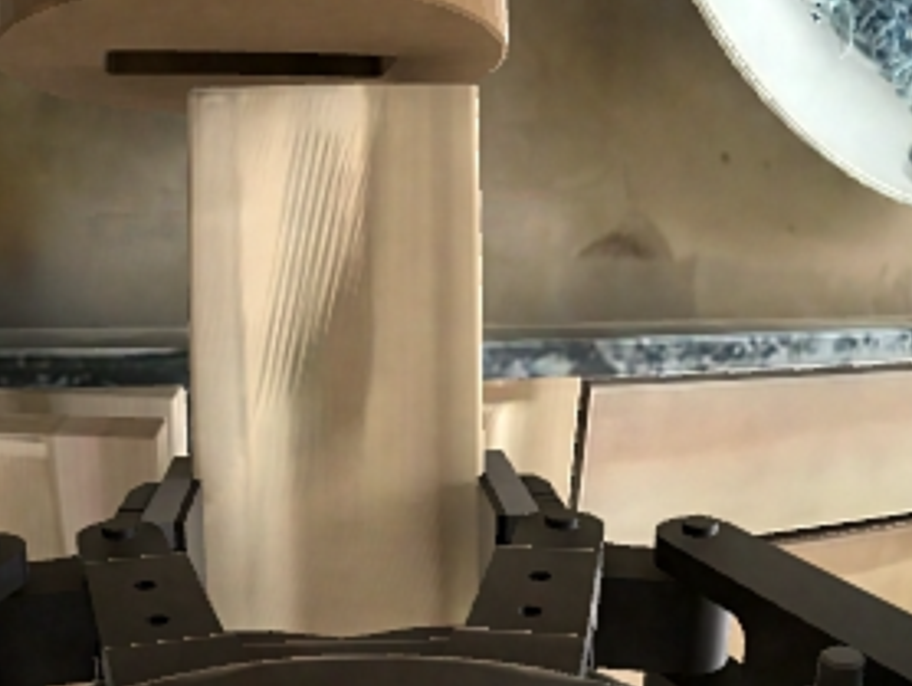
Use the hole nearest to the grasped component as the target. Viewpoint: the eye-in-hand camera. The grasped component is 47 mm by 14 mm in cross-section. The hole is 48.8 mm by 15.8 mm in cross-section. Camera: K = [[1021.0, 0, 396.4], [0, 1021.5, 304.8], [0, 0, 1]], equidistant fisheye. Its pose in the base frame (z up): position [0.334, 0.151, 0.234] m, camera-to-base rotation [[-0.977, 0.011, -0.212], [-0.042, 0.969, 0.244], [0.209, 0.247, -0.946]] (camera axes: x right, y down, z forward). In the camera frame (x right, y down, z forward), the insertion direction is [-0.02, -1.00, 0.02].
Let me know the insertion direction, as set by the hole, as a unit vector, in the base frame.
[0.00, -0.96, -0.27]

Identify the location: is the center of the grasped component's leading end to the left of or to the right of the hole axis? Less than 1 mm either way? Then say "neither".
Right

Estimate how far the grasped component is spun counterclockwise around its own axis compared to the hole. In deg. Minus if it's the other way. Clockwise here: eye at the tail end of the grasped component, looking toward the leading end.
10

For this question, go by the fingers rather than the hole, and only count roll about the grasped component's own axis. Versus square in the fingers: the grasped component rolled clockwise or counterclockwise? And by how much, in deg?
1° counterclockwise

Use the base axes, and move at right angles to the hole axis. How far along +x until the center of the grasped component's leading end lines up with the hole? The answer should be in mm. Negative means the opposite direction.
14

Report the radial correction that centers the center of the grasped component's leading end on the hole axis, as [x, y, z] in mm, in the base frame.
[14.1, 0.5, -2.0]
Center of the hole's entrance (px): [247, 63]
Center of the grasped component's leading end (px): [332, 92]
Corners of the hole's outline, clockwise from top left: [98, 50], [400, 55], [381, 78], [105, 74]
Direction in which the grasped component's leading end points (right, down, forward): [-0.02, -1.00, -0.01]
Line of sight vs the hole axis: 75°
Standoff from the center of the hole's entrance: 5 mm
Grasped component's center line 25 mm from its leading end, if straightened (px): [333, 241]
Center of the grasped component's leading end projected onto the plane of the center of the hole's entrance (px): [332, 62]
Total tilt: 2°
